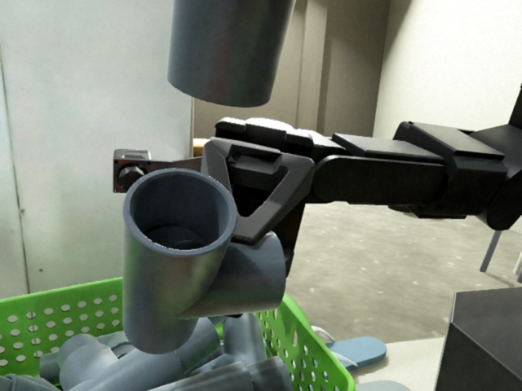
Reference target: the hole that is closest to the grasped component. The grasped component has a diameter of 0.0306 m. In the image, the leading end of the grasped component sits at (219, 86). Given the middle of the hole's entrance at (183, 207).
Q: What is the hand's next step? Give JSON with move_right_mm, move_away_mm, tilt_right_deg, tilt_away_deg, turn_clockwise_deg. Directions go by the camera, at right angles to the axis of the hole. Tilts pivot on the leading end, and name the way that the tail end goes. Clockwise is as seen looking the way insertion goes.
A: {"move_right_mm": -2.9, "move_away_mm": -17.5, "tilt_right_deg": 3, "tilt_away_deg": -14, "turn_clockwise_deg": 0}
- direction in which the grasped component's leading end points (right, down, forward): [-0.24, 0.81, 0.54]
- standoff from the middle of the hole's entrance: 0.0373 m
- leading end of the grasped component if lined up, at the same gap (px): (201, 118)
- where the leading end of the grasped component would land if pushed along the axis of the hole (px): (199, 173)
